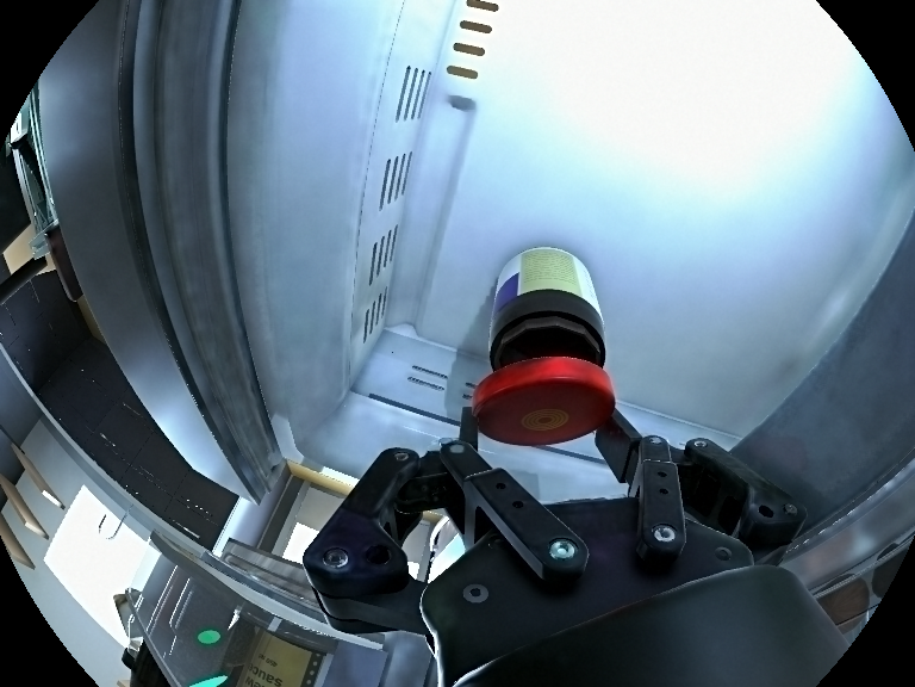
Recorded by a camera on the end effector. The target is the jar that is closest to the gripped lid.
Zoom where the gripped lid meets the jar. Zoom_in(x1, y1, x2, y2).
zoom_in(390, 280, 620, 510)
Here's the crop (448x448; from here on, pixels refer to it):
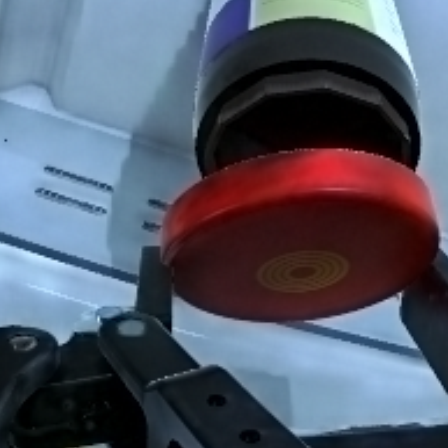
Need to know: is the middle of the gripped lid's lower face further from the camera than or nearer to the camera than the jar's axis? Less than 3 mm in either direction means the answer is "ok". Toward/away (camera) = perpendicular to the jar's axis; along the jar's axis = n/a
nearer
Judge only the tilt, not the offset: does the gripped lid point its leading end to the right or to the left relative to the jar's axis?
left
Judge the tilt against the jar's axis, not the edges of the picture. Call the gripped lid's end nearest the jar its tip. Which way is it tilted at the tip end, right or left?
left
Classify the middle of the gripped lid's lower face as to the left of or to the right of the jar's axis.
left
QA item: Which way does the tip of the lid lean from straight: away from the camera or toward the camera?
The tip leans 13° toward the camera.
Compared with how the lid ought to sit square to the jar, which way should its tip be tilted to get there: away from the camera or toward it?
Away from the camera
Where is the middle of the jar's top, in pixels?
(308, 174)
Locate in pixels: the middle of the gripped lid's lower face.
(298, 230)
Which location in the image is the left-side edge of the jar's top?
(204, 175)
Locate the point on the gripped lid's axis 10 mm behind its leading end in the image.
(302, 268)
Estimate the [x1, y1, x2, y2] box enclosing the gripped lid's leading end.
[161, 147, 432, 288]
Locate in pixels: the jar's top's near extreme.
(307, 87)
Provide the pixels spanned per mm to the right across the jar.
3.7
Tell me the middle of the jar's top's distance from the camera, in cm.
18.2 cm
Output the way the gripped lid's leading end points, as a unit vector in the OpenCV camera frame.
[0.04, -0.78, 0.63]
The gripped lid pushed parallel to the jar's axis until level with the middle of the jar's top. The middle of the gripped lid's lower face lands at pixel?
(298, 151)
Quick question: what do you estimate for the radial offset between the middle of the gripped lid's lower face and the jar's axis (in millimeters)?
8.5 mm
